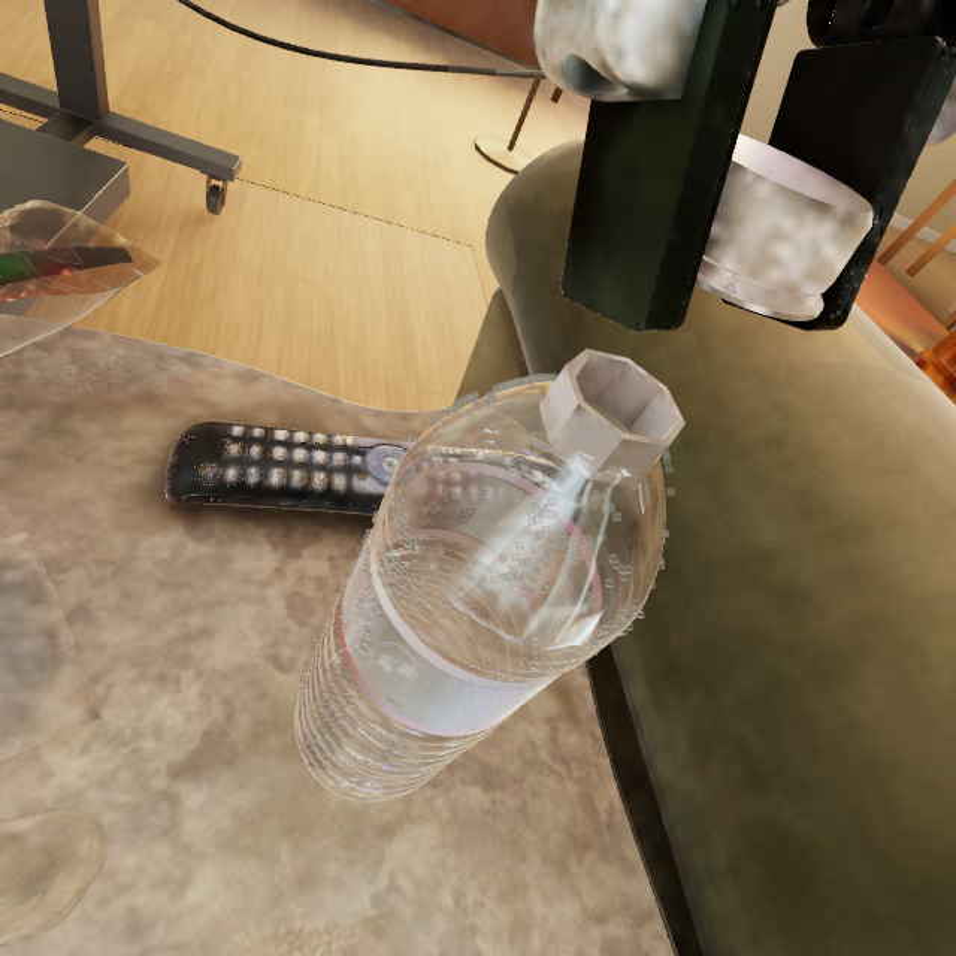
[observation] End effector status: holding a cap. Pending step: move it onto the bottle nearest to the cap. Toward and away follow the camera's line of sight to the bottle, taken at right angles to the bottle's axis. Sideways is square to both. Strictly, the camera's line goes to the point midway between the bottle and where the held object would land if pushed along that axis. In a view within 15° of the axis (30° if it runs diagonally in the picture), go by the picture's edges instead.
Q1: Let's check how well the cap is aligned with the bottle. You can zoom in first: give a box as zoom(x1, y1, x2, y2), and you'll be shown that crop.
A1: zoom(440, 20, 880, 460)
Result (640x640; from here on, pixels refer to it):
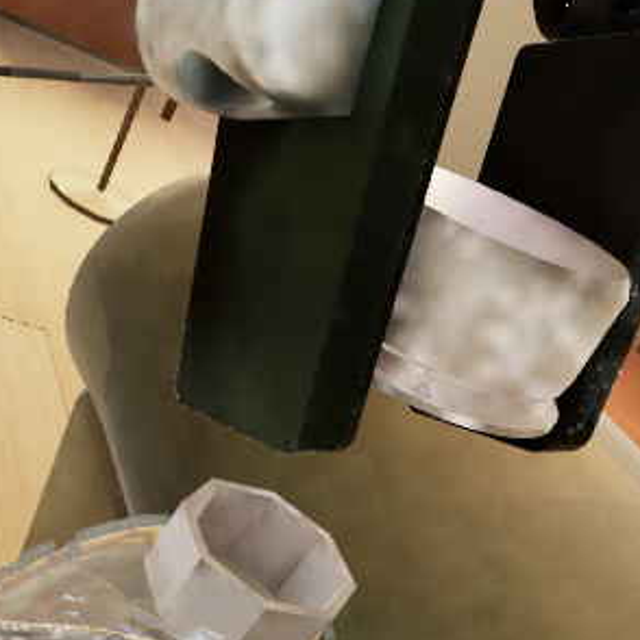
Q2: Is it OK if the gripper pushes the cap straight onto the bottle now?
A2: No. Tilt the cap's back end 6° to the right, pivoting on its bottom. Shift the cap 0.7 mm toward the viewer. Then slide it straight on.
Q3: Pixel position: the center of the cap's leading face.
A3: [414, 356]
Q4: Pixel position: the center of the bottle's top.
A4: [269, 545]
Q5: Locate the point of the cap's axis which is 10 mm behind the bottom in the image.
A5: [475, 259]
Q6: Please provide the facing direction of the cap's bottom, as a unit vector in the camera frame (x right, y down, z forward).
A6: [-0.29, 0.68, 0.67]
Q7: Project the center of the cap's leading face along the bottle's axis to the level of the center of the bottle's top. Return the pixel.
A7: [271, 543]
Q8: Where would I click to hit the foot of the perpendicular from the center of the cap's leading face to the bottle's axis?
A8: [413, 358]
